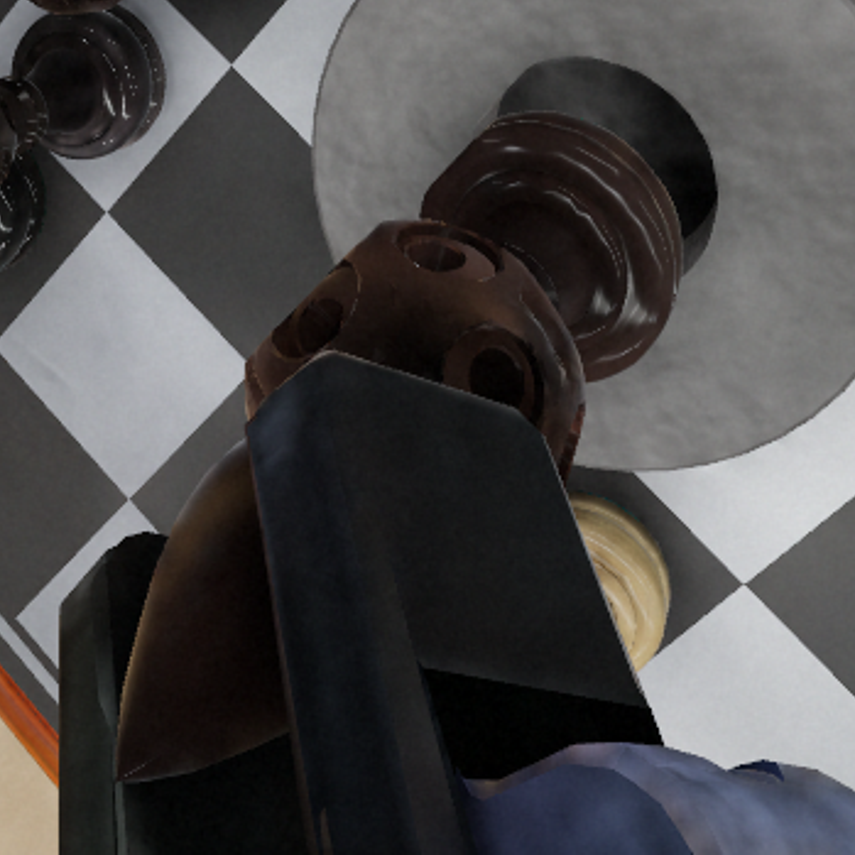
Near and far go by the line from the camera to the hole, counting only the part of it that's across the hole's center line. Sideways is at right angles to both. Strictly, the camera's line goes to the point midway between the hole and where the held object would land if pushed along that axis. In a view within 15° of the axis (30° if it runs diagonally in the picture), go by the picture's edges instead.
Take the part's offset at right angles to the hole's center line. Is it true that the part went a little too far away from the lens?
Yes

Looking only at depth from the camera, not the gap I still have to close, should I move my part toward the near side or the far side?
Toward the near side.

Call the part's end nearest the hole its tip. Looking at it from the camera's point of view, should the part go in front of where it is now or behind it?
front

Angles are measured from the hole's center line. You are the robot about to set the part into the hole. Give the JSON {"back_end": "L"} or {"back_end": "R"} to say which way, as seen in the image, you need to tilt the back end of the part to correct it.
{"back_end": "R"}
